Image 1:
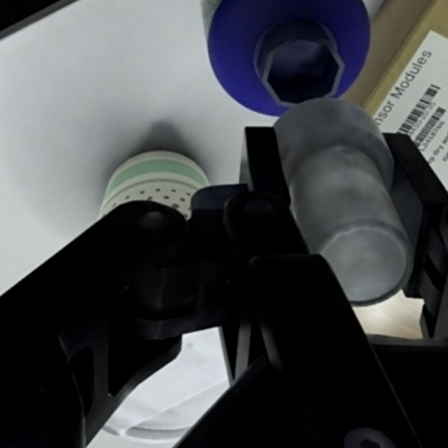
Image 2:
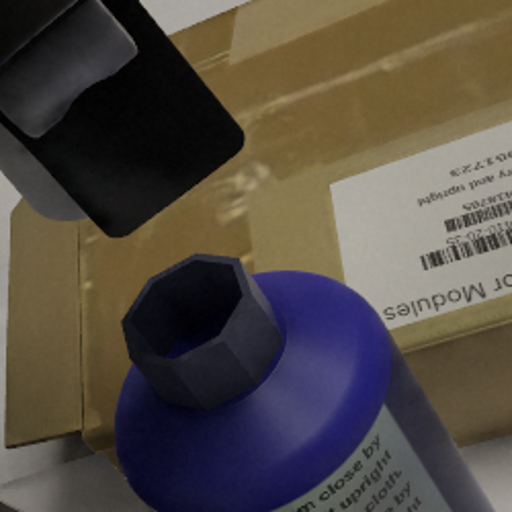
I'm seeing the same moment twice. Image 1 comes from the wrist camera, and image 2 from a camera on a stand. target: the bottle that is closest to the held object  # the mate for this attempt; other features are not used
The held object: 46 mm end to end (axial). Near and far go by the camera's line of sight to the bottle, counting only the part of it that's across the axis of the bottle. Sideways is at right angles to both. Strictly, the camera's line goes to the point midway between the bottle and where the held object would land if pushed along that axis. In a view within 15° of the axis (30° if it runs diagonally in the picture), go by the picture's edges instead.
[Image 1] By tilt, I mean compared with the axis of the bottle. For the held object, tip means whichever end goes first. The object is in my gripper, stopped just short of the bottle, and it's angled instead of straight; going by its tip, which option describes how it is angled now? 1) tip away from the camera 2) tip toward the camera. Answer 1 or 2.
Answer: 1

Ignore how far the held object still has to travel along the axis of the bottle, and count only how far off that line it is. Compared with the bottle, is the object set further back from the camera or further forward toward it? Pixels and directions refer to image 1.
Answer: Further back

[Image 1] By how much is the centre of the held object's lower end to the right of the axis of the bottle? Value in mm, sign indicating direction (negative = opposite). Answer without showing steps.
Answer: -3.5

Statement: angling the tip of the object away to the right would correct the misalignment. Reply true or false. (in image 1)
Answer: false
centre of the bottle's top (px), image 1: (303, 73)
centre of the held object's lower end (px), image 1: (322, 152)
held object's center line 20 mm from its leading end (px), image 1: (337, 194)
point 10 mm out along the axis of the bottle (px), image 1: (310, 88)
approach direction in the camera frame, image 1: [-0.06, -0.46, 0.89]
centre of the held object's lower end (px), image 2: (109, 140)
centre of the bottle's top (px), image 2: (184, 307)
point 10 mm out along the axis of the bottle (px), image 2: (154, 267)
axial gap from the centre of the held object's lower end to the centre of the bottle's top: 33.7 mm
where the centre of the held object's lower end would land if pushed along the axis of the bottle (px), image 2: (216, 290)
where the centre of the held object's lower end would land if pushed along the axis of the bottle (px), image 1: (297, 91)
